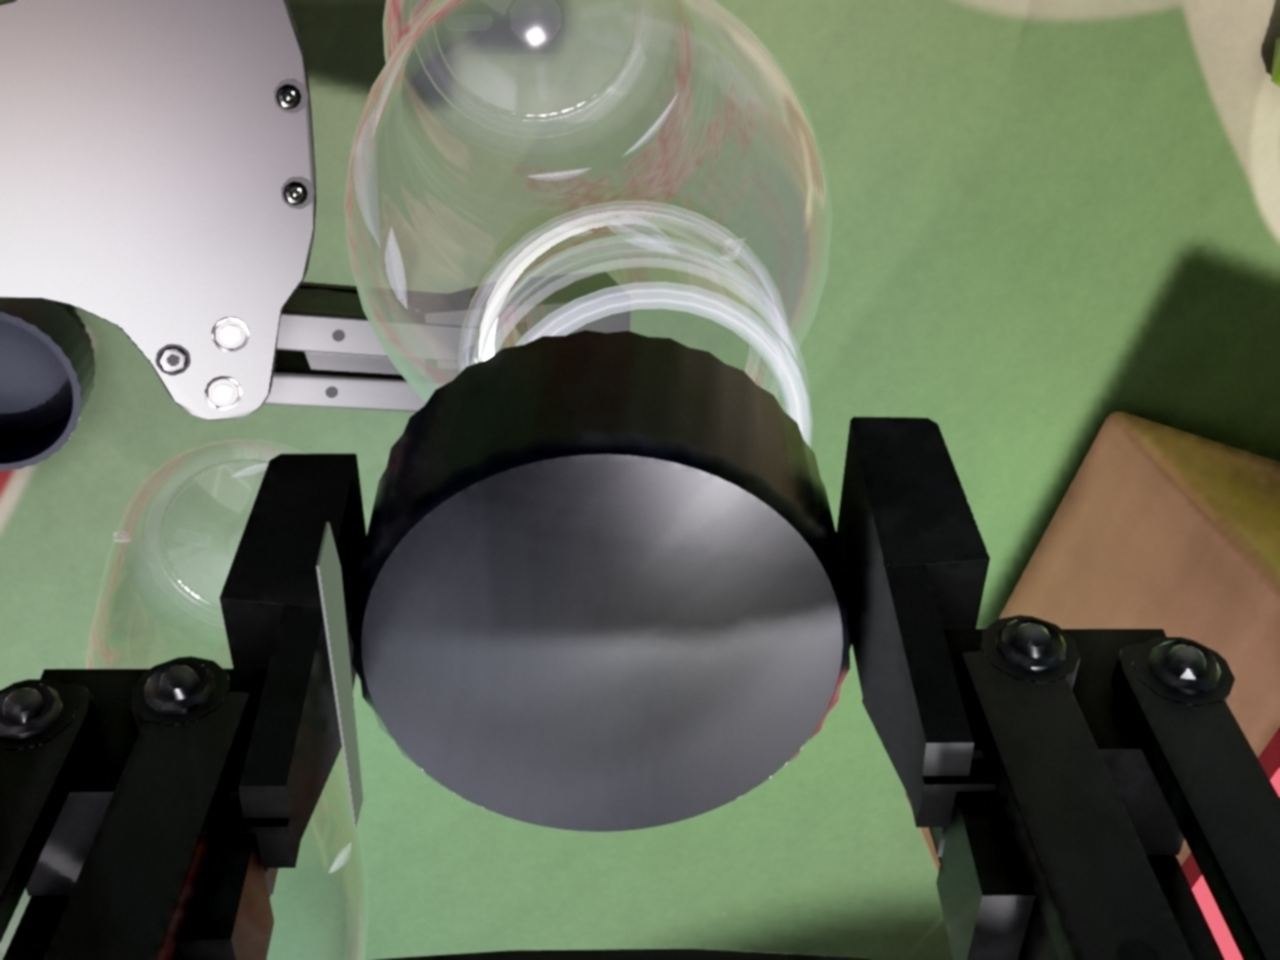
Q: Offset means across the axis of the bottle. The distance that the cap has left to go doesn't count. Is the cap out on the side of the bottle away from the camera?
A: No
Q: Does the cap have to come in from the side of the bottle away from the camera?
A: No
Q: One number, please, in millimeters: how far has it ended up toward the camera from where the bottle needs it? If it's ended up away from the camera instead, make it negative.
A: +1.4 mm
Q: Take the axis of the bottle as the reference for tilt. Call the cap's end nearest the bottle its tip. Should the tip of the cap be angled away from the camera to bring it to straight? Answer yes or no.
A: yes
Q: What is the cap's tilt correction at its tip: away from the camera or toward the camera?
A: The tip needs 3° away from the camera.
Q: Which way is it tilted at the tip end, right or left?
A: right
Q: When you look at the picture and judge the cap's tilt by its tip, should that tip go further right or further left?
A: The tip should go further left.
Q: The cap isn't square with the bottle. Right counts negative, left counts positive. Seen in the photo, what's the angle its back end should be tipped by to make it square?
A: -6°
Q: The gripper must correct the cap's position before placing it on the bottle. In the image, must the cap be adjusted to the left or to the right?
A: To the right
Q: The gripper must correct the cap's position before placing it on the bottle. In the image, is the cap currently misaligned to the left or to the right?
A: To the left
